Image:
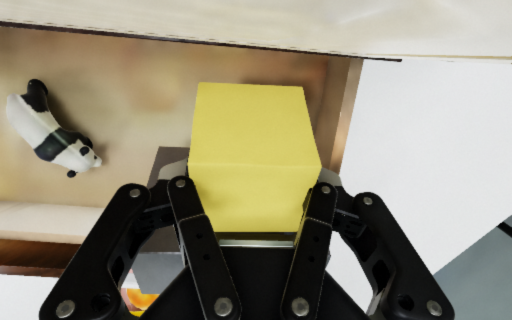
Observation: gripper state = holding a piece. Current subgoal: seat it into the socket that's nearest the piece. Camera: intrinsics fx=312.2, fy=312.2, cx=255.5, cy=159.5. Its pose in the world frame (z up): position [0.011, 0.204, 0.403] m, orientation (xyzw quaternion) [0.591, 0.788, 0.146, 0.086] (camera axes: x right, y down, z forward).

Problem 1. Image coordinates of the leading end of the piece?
[246, 190]

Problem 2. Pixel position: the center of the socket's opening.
[242, 192]

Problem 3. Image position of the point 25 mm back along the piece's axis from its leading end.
[248, 165]

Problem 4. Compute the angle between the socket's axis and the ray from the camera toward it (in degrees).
41.1

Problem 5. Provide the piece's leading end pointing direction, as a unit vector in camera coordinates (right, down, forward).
[-0.08, 0.66, 0.74]

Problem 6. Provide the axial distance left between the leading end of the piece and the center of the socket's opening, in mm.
3

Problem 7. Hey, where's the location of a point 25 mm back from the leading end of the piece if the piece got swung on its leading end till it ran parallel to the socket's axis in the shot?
[248, 162]

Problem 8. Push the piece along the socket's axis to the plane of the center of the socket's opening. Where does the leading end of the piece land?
[246, 193]

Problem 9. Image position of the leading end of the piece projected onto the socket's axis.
[242, 189]

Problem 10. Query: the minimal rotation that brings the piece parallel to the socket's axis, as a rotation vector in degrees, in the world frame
[1, -5, 1]

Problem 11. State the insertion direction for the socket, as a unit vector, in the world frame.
[0.89, 0.21, -0.40]

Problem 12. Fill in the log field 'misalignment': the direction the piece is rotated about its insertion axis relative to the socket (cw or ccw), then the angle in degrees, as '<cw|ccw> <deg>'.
ccw 1.5

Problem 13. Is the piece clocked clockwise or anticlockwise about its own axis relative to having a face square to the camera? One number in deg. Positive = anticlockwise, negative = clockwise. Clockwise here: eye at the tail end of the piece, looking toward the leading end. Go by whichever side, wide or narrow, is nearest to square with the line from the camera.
5.8

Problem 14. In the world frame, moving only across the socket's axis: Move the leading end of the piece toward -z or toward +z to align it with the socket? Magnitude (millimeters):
0 mm

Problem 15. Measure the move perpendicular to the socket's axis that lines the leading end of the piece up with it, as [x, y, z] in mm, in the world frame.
[0.4, -2.5, -0.5]

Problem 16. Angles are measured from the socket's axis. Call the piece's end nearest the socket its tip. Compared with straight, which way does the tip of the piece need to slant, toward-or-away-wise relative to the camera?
Toward the camera

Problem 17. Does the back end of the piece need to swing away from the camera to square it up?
Yes
